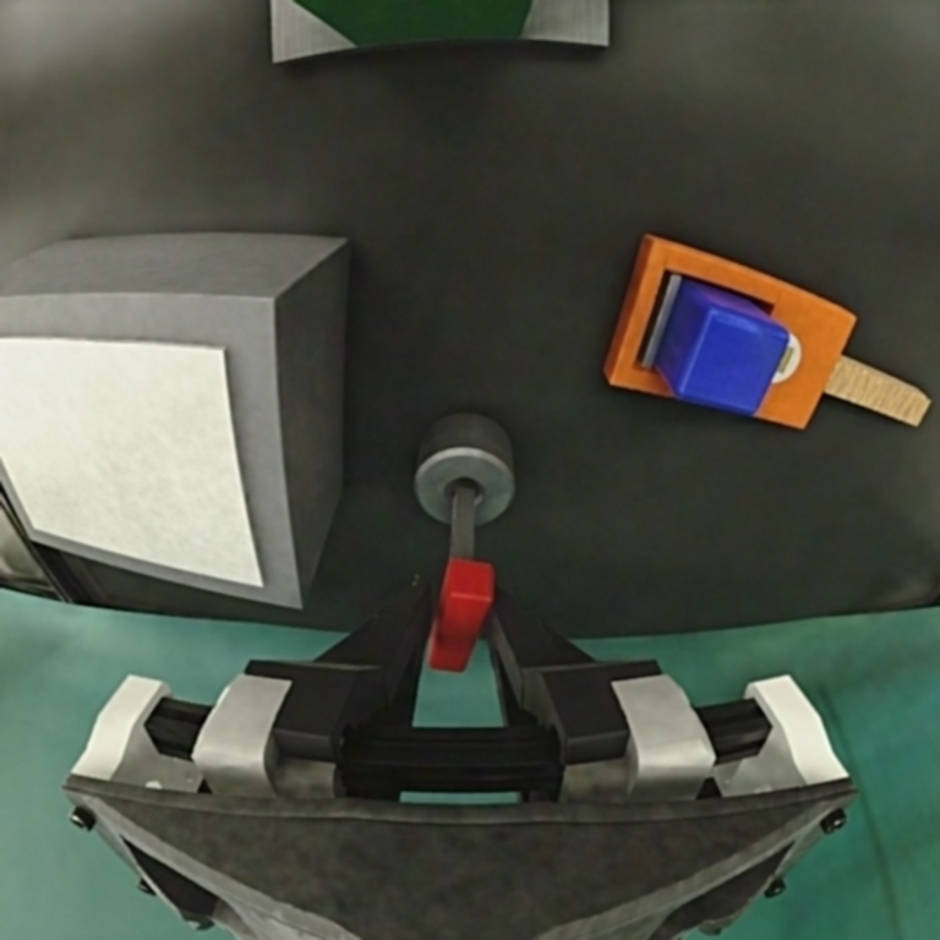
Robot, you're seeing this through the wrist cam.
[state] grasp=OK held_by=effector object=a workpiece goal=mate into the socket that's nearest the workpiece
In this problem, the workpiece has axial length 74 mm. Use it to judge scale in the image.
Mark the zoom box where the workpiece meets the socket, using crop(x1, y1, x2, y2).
crop(420, 420, 550, 550)
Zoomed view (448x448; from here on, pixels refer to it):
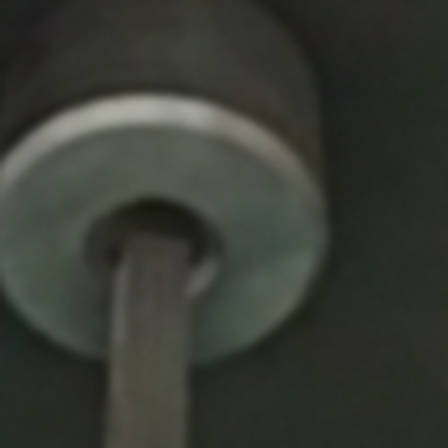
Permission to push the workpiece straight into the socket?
Yes. It's lined up and straight, so guide it straight in.
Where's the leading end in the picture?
[154, 257]
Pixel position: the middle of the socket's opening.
[153, 251]
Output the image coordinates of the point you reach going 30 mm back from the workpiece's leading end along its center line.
[145, 429]
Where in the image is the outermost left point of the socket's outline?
[87, 247]
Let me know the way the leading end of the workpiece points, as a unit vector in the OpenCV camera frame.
[0.02, -0.60, 0.80]
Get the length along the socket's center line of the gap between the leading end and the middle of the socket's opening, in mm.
1.0 mm
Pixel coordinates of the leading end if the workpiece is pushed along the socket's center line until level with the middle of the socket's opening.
[154, 252]
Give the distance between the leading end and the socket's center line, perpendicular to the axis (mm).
0.3 mm
